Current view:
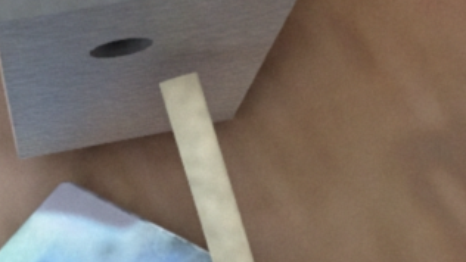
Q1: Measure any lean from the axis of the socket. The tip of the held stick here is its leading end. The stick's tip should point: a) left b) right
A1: b
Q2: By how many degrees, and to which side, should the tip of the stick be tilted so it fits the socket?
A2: 5° to the right
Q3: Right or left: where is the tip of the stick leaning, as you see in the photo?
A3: left
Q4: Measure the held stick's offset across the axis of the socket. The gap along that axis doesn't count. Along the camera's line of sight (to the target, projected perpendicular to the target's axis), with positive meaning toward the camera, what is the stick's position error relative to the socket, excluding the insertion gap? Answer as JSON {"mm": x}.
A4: {"mm": -9.9}
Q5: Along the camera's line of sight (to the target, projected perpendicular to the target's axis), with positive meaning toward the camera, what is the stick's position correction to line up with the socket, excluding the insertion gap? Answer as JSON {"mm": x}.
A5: {"mm": 9.9}
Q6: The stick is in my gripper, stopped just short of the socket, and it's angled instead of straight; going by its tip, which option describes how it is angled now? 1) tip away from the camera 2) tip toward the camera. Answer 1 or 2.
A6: 2
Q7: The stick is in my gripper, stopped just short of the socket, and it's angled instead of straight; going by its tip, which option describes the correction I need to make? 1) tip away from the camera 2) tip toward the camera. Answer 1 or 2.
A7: 1
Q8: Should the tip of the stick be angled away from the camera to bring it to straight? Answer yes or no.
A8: yes
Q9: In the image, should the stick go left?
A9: Yes
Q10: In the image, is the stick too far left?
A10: No
